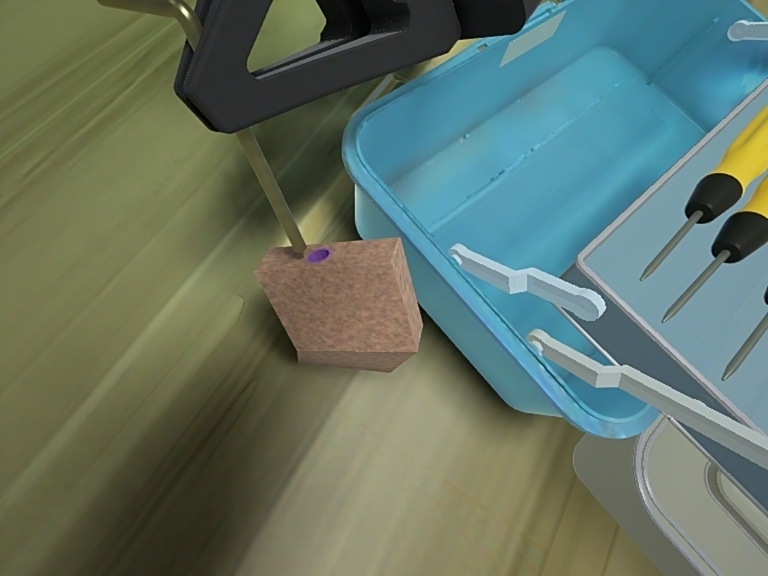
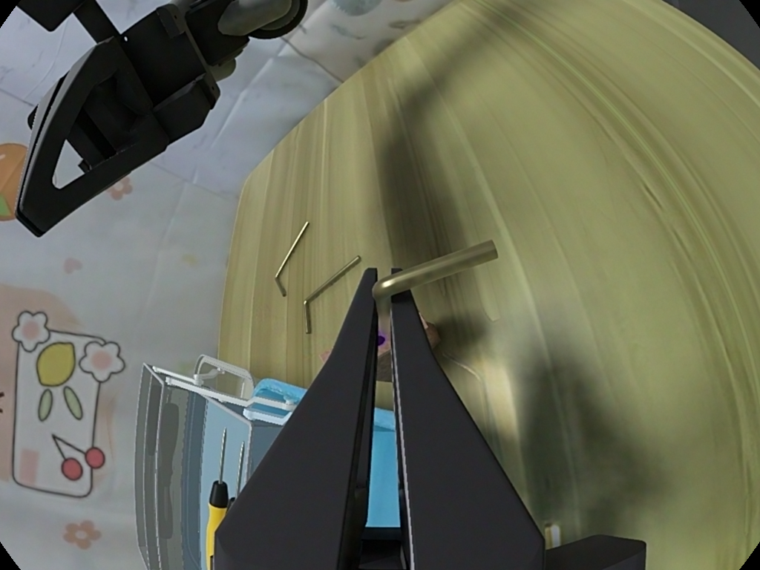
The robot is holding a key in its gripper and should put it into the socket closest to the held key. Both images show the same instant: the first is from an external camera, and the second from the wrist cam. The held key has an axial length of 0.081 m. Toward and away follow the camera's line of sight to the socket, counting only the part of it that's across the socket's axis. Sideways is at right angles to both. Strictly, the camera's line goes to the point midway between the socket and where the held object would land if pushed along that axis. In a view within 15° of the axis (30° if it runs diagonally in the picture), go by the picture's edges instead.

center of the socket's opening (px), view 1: [319, 255]
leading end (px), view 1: [300, 248]
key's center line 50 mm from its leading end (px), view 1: [226, 99]
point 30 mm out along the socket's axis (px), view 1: [285, 175]
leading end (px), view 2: [385, 329]
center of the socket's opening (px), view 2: [377, 338]
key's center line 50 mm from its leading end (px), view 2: [384, 306]
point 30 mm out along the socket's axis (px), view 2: [374, 332]
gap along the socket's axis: 4 mm
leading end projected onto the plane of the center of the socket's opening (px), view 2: [385, 330]
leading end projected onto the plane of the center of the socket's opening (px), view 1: [305, 258]

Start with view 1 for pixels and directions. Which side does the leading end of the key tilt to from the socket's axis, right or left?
right

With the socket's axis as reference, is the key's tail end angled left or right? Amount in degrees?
left, 2°

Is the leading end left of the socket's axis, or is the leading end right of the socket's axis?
left

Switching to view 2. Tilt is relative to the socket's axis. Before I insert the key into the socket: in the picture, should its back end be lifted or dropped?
Dropped

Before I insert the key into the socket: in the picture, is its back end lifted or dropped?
Lifted

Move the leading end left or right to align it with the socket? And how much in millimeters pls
left, 4 mm

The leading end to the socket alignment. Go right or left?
left
